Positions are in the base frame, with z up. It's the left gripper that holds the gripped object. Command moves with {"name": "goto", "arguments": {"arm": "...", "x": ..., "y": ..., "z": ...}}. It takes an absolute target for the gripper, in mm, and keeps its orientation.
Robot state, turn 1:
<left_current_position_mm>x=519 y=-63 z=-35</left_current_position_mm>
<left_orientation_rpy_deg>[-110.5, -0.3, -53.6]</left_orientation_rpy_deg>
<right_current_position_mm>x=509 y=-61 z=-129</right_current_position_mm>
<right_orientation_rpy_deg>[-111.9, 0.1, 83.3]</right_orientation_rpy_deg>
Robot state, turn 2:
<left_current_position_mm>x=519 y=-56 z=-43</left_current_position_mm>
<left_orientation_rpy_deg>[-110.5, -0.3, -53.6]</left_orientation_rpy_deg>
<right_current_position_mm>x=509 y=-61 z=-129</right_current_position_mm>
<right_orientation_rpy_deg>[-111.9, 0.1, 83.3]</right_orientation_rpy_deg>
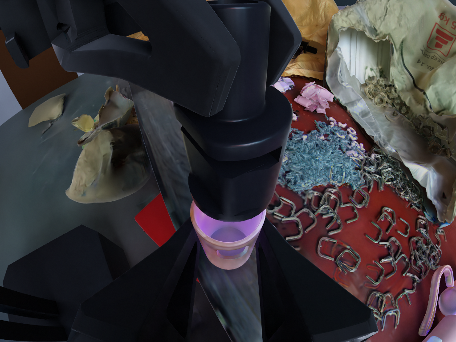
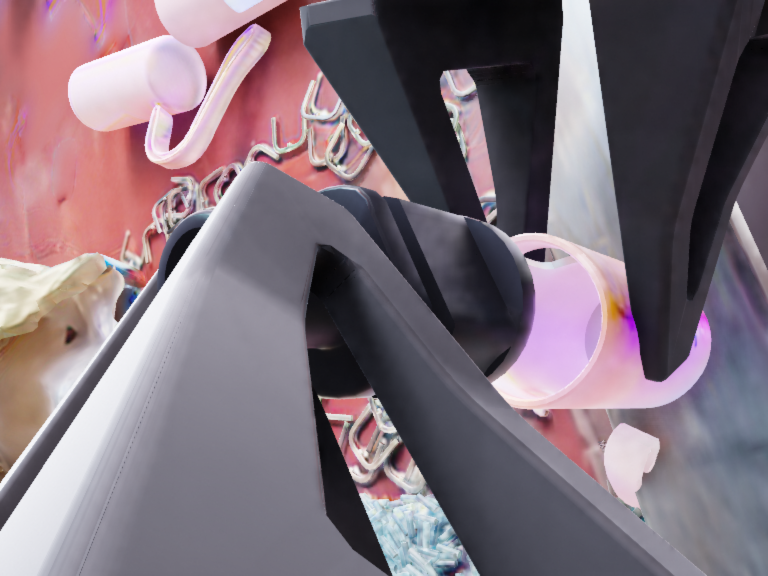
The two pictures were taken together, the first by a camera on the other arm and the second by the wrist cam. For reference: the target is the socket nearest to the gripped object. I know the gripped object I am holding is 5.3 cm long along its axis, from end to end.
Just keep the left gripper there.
{"name": "goto", "arguments": {"arm": "left", "x": 519, "y": -56, "z": -43}}

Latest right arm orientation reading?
[-111.9, 0.1, 83.3]
